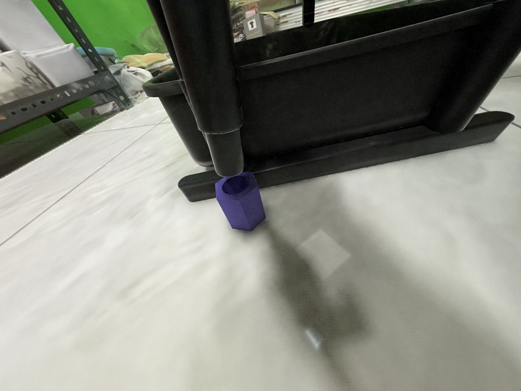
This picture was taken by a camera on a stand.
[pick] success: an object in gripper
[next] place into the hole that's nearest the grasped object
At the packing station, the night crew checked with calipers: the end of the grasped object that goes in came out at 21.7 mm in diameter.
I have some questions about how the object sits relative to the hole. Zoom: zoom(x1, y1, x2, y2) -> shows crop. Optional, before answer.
zoom(120, 0, 340, 220)
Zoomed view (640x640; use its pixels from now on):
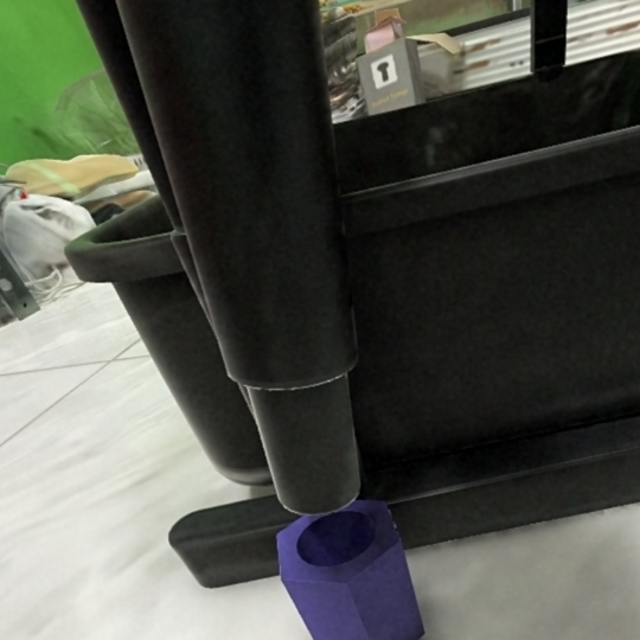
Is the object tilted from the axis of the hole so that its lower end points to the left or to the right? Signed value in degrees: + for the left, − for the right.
8
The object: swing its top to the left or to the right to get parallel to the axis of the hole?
left
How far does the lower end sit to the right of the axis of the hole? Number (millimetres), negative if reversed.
0.3
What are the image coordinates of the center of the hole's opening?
(336, 537)
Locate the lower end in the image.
(320, 492)
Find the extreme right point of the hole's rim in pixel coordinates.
(374, 522)
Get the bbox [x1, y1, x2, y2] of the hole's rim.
[296, 510, 376, 566]
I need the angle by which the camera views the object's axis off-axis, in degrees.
57°
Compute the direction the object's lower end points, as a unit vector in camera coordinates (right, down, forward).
[0.04, 0.72, 0.69]
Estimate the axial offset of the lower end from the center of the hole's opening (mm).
16.0 mm
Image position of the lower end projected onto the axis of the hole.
(318, 492)
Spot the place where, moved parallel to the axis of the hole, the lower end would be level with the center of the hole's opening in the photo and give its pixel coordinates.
(337, 536)
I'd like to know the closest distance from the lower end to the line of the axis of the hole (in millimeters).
0.3 mm
